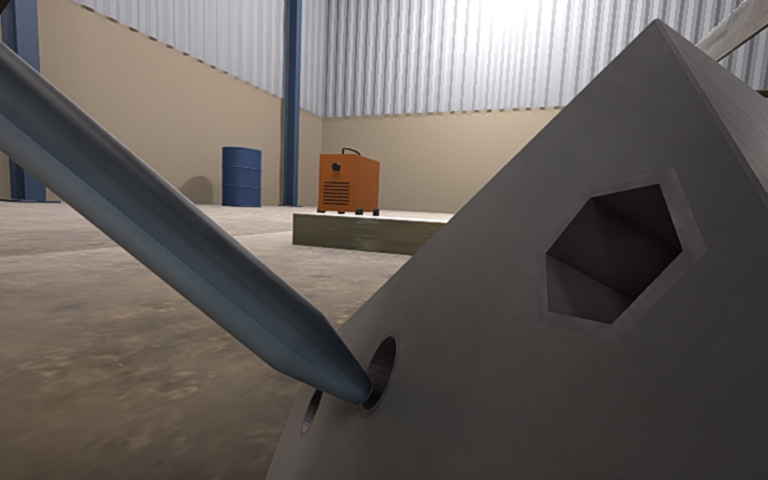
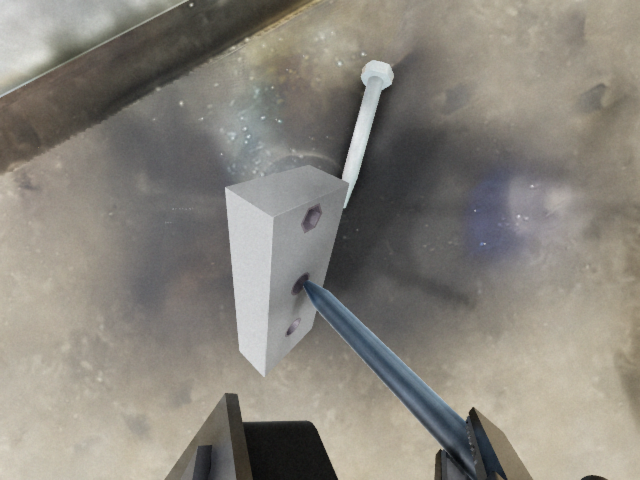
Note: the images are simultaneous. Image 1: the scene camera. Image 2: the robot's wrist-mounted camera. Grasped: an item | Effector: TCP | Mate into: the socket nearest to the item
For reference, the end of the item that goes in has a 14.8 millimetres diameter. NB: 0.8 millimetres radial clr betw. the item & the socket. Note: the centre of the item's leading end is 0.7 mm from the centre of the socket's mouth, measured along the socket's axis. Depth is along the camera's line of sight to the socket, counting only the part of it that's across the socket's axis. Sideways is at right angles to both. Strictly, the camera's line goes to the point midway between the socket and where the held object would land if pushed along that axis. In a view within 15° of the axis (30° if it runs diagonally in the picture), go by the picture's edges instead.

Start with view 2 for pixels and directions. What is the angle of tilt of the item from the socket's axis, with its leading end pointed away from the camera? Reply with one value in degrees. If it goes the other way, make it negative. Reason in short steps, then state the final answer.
If it were straight, the item would be seen about 69° from end-on
It's seen about 54° from end-on
Its back end leans 69 - 54 = 15° nearer to the camera, so its leading end points further from the camera
Final answer: 15

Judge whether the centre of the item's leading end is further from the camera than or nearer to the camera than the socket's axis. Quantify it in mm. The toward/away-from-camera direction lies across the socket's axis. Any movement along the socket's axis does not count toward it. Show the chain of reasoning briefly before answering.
View 2: leading end at [305, 282], socket at [300, 283]
View 1: leading end at [365, 394], socket at [378, 371]
Let g be the gap along the axis, d the offset away from view 2's camera, and s the offset downward in view 2
s ≈ -2.8 mm
In view 2 it looks 2.5 mm out along the axis: 0.93 g + 0.38 d = 2.5
In view 1 it looks 5.5 mm across the axis (down is positive): 0.83 d - 0.56 s = 5.5
Solving: g = 0.8 mm, d = 4.7 mm
Final answer: further, 4.7 mm

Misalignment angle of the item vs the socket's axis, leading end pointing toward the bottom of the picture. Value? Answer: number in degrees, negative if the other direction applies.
-7
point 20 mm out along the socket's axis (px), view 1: [295, 337]
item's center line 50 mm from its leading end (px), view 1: [181, 243]
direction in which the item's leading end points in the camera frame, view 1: [0.74, 0.67, 0.13]
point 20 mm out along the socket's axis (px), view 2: [322, 300]
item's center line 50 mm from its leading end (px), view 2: [352, 330]
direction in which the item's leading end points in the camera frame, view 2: [-0.61, -0.46, 0.64]
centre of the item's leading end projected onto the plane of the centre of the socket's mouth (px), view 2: [304, 282]
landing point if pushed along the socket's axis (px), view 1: [368, 396]

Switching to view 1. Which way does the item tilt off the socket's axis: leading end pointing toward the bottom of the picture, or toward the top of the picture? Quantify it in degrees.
down, 16°
